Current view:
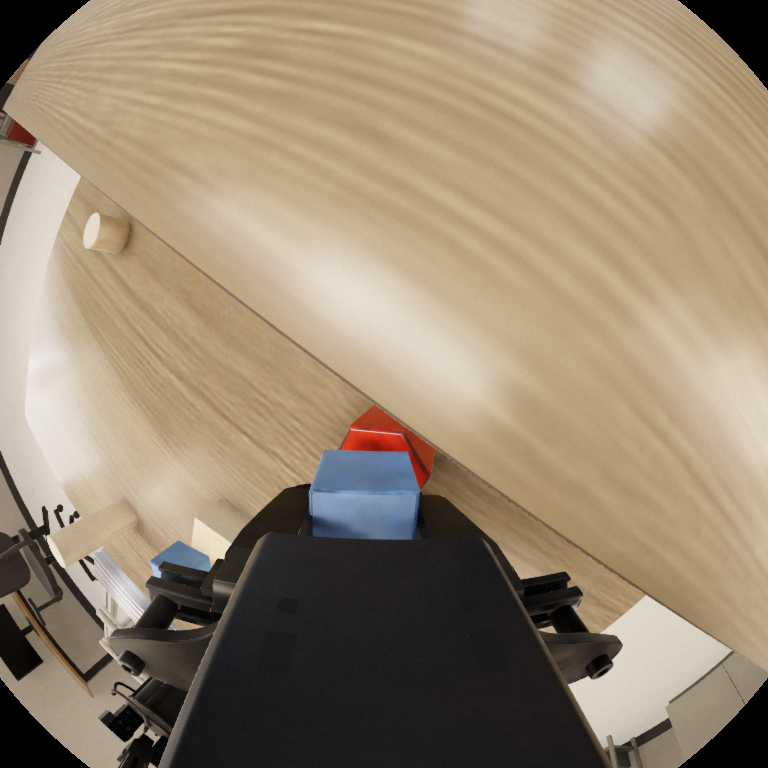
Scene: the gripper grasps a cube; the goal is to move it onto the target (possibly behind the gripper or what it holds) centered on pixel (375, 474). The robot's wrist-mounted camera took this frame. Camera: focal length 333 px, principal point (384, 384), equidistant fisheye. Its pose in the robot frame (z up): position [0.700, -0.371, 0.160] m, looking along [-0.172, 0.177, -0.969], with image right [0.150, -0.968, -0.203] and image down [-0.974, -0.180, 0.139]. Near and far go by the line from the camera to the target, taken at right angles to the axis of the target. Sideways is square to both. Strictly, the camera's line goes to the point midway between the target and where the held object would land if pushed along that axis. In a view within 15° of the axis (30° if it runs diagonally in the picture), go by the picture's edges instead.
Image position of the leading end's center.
(364, 490)

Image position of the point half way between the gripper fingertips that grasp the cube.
(363, 523)

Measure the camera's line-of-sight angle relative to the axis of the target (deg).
27

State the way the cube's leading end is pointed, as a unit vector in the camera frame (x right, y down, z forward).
[-0.05, -0.15, 0.99]

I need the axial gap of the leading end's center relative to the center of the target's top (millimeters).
18.3

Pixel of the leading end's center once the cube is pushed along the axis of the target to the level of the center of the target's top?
(376, 470)

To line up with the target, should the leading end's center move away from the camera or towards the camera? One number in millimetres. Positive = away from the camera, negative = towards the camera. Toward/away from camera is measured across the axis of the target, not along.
1.5

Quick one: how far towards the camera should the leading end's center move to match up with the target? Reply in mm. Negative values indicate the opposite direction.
-1.5

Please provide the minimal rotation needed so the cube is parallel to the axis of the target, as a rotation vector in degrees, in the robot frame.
[-15, -2, 0]

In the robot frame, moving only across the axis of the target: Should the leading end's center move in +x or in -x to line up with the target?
-x

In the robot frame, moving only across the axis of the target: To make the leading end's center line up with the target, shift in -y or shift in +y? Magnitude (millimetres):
0.2 mm -y

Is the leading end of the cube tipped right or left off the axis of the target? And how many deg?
13 degrees left

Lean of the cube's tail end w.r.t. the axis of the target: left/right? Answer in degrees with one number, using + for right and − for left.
13

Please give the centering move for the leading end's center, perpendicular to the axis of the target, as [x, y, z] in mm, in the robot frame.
[-1.7, -0.2, 0.0]
